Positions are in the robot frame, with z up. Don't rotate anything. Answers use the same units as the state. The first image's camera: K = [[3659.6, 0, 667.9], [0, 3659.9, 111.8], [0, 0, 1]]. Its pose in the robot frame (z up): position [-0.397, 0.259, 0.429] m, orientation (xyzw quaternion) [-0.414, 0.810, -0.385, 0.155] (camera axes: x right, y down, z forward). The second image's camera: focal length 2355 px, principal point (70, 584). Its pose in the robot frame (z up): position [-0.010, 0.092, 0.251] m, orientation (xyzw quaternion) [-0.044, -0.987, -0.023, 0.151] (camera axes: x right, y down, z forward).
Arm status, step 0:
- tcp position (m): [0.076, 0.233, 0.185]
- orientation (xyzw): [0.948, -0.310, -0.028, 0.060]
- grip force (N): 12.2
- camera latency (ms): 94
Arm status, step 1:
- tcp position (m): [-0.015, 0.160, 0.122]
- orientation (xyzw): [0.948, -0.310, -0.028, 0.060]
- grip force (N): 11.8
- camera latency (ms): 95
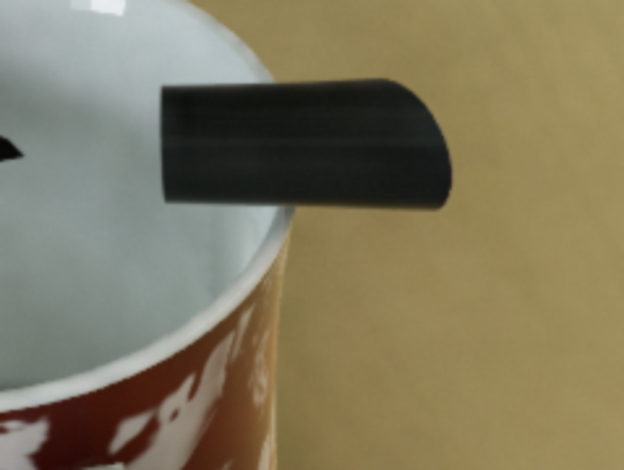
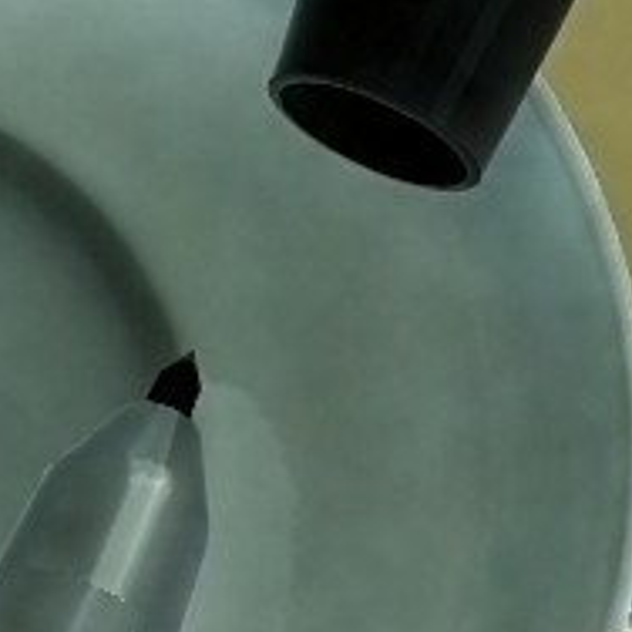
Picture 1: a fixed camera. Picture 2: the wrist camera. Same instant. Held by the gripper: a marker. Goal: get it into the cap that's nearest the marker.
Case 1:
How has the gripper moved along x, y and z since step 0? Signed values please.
[-0.091, -0.073, -0.063]

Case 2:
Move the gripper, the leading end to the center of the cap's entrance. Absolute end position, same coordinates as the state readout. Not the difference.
[-0.028, 0.146, 0.127]

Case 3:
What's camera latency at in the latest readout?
95 ms
